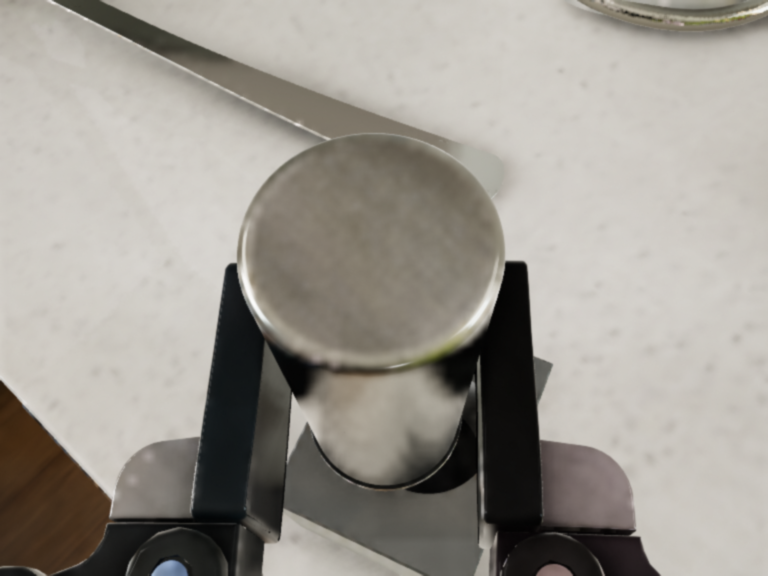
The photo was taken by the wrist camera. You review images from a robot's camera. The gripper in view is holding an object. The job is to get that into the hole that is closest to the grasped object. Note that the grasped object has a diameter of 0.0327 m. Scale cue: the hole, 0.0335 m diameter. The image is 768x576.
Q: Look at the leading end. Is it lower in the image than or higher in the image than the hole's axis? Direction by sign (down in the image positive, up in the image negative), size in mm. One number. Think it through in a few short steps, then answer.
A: Leading end at x=385, y=414, hole at x=427, y=425
Gap along the axis ≈ 27.1 mm
Pushed straight in, it lands at x=389, y=441
Its miss has a component of 15.2 px down in the image
Scale that way ≈ 3.93 px/mm
Offset = 15.2 / 3.93 = 3.9 mm
Answer: 3.9
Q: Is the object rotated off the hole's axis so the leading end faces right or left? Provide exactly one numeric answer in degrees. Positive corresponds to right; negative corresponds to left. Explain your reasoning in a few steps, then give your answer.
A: Leading end at x=385, y=414
50 mm back along its center line: x=378, y=335
If it were straight, that would be at x=374, y=333
The difference has a component of 3.9 px right
At about 6.47 px/mm, that's 3.9 / 6.47 = 0.6 mm
Its rear end leans asin(0.6 / 50) = 1° that way, so its leading end points left
Answer: -1
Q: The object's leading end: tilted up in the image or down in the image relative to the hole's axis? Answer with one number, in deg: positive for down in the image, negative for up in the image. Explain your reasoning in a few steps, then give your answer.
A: Leading end at x=385, y=414
50 mm back along its center line: x=378, y=335
If it were straight, that would be at x=374, y=333
The difference has a component of 1.9 px down in the image
At about 6.07 px/mm, that's 1.9 / 6.07 = 0.3 mm
Its rear end leans asin(0.3 / 50) = 0° that way
Answer: 0
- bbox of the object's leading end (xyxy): [311, 343, 461, 491]
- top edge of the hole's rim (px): x=425, y=362
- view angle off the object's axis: 14 degrees
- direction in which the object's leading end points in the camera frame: [0.02, 0.41, 0.91]
